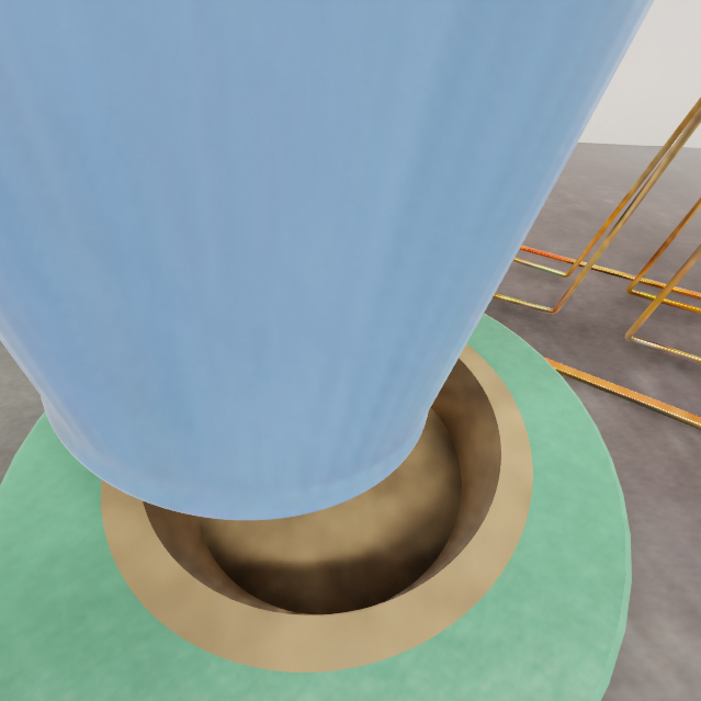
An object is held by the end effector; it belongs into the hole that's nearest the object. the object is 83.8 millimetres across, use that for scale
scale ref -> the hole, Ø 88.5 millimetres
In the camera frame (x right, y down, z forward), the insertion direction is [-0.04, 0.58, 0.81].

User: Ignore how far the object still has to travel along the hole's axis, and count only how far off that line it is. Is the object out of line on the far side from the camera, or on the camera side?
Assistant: On the far side from the camera, 13 mm.

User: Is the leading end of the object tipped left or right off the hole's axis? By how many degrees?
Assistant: left, 13 degrees

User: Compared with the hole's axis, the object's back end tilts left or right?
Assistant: right

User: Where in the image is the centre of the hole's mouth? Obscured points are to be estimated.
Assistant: [327, 407]

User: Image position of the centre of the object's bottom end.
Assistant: [274, 351]

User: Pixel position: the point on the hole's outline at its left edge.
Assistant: [141, 441]

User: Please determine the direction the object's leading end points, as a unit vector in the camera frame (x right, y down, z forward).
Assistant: [-0.26, 0.58, 0.77]

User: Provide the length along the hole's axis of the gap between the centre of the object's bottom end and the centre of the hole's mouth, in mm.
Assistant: 10 mm

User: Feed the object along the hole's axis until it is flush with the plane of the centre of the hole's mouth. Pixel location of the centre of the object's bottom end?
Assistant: [281, 378]

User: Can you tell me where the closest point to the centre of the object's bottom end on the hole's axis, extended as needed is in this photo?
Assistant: [325, 381]

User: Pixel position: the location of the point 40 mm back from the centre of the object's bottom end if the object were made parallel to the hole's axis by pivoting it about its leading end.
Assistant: [210, 121]
